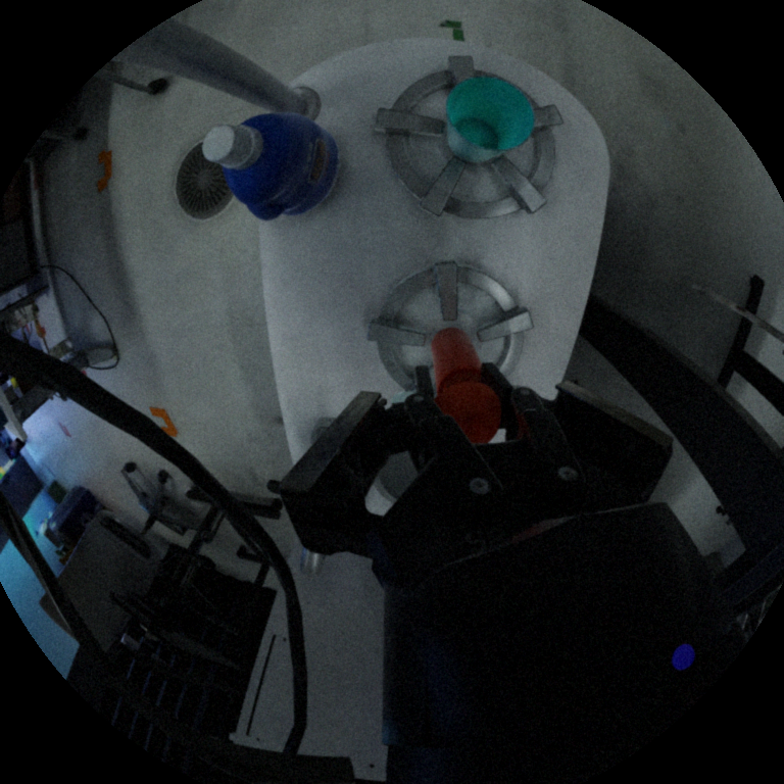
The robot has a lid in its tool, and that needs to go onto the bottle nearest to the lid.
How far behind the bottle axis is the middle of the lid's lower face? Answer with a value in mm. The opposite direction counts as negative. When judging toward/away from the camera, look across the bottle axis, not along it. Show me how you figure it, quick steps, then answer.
Leading end at (464, 412), bottle at (466, 398)
Gap along the axis ≈ 33.3 mm
Pushed straight on, it lands at (459, 377)
Its miss has a component of 21.9 px toward the viewer
Scale that way ≈ 1.42 px/mm
Offset = 21.9 / 1.42 = 15.4 mm
Answer: -15.4
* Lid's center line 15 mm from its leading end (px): (470, 432)
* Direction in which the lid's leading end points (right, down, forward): [0.00, -0.55, 0.84]
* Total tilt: 6 degrees
